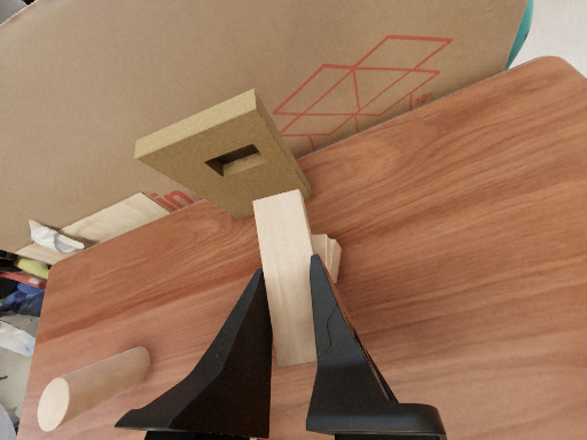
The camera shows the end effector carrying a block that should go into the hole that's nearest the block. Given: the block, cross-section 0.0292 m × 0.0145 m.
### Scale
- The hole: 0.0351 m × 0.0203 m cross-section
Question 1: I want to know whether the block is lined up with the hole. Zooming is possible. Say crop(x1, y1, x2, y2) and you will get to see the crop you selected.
crop(40, 90, 390, 440)
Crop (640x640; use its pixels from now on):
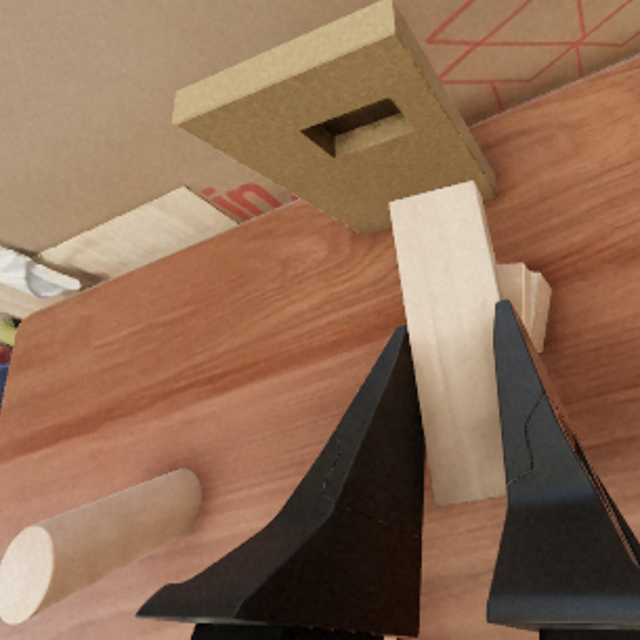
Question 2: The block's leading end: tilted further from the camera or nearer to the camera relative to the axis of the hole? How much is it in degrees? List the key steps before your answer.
If it were straight, the block would be seen about 62° from end-on
It's seen about 67° from end-on
Its tail end leans 67 - 62 = 5° further from the camera, so its leading end points nearer to the camera
Answer: Nearer, 5 degrees
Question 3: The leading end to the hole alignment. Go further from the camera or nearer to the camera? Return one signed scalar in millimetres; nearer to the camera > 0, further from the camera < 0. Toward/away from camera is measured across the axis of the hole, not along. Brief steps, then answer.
Leading end at (436, 198), hole at (359, 130)
Gap along the axis ≈ 28.7 mm
Pushed straight in, it lands at (426, 128)
Its miss has a component of 2.3 px further from the camera
Scale that way ≈ 1.73 px/mm
Offset = 2.3 / 1.73 = 1.3 mm
Answer: +1.3
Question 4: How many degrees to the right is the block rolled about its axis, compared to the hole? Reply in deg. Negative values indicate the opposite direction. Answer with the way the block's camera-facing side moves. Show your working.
Across its leading end, its midline runs from (395, 208) to (477, 187)
Matched to the hole, that would run from (398, 210) to (476, 185)
So it's rolled about 7° to the right
Answer: +7
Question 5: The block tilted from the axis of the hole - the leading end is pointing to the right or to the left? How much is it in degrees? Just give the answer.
Left, 3 degrees
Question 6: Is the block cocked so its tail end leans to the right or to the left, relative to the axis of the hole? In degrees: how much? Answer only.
Right, 3 degrees
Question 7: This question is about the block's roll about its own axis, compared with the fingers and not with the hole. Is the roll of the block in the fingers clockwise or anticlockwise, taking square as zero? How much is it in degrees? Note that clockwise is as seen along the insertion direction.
Clockwise, 12 degrees
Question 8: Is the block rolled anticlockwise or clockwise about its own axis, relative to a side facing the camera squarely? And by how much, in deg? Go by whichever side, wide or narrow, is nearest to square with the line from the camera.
Anticlockwise, 11 degrees
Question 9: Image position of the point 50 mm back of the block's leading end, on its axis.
(464, 346)
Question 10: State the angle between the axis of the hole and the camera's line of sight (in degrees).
53 degrees
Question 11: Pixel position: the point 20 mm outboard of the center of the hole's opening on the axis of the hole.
(362, 179)
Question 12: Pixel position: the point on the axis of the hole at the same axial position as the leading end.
(364, 202)
